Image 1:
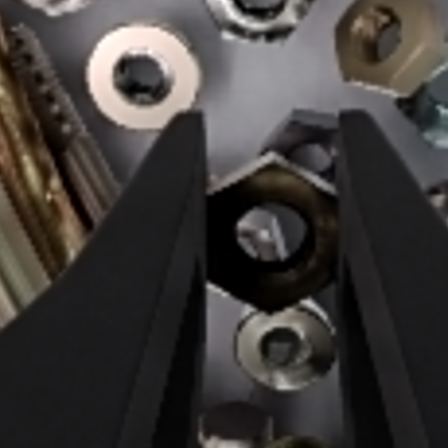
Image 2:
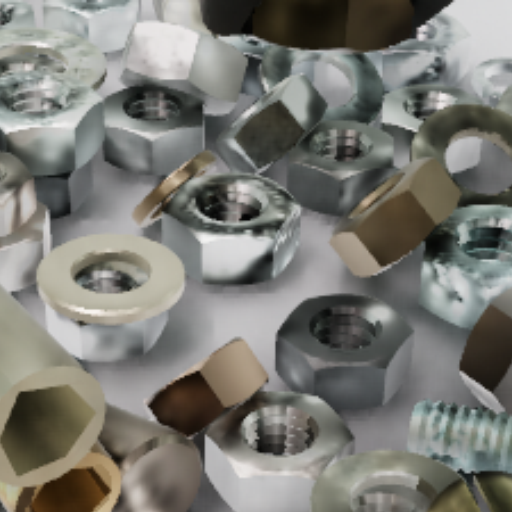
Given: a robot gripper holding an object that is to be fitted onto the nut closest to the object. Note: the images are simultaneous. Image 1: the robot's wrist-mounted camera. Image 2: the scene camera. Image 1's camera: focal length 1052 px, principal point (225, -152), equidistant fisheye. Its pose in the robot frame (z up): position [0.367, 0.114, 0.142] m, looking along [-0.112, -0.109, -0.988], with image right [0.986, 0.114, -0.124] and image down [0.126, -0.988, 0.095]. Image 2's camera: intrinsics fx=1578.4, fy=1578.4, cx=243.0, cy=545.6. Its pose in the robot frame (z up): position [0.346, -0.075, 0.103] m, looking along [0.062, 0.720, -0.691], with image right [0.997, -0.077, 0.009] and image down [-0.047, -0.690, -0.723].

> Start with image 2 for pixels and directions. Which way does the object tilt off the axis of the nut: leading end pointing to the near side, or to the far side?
near side
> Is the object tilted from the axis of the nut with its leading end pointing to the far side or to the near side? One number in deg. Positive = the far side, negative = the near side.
-14.7
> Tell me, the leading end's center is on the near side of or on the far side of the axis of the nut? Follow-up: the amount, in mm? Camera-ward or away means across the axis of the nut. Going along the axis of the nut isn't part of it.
4.3 mm to the far side
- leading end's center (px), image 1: (270, 226)
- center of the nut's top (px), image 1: (309, 167)
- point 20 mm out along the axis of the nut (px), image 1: (301, 231)
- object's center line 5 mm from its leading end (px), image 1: (271, 236)
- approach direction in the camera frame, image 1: [0.12, -0.09, 0.99]
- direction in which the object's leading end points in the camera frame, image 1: [0.02, 0.14, 0.99]
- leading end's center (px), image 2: (319, 36)
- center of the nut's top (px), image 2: (345, 327)
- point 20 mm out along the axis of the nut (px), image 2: (357, 154)
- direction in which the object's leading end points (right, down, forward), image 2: [-0.06, 0.87, 0.49]
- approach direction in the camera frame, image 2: [-0.01, 0.72, 0.69]
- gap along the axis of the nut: 29.6 mm
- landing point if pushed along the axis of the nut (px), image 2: (307, 301)
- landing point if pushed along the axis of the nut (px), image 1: (289, 132)
